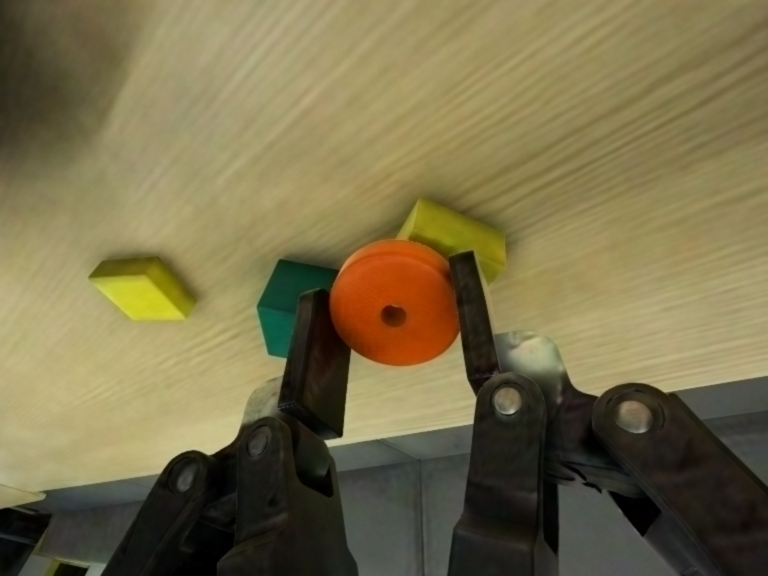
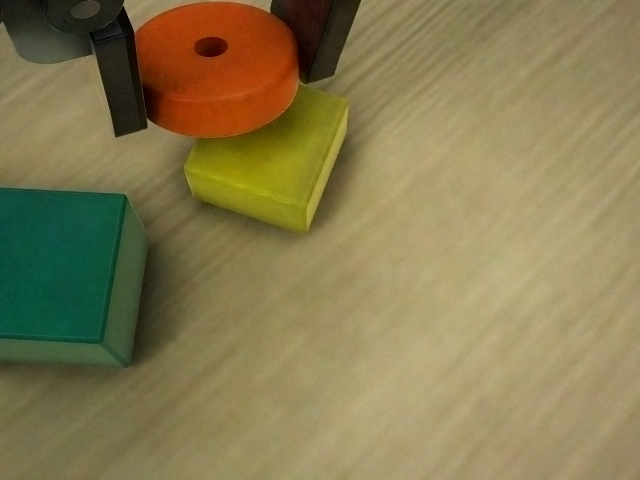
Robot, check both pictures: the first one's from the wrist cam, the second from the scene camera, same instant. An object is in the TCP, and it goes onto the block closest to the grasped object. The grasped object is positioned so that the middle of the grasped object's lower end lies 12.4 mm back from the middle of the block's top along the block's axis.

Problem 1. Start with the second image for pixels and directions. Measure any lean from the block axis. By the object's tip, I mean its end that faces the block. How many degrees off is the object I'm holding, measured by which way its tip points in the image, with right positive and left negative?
-4°

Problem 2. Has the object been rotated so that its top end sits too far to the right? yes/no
yes

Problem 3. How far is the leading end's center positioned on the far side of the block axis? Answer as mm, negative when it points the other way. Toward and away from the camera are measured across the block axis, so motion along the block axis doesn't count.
+6.8

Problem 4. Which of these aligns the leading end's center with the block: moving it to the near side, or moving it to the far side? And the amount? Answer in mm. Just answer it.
Near side, 6.8 mm

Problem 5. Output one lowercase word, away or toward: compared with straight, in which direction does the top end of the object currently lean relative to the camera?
away

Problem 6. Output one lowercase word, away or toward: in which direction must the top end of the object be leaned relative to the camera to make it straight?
toward

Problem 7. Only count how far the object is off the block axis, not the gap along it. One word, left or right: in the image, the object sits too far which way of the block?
left
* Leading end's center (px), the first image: (398, 296)
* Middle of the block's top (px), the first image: (437, 281)
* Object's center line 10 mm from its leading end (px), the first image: (394, 315)
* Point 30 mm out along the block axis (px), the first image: (427, 362)
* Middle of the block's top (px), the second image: (267, 132)
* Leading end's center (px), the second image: (216, 85)
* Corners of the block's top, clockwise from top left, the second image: (232, 61), (350, 97), (305, 209), (180, 168)
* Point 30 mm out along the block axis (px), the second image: (258, 56)
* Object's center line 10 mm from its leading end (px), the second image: (211, 47)
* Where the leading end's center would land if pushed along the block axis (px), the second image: (222, 114)
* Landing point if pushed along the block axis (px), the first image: (404, 265)

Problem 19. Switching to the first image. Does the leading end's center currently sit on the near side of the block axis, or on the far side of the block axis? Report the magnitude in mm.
Near side, 4.9 mm

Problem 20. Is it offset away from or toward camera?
Toward
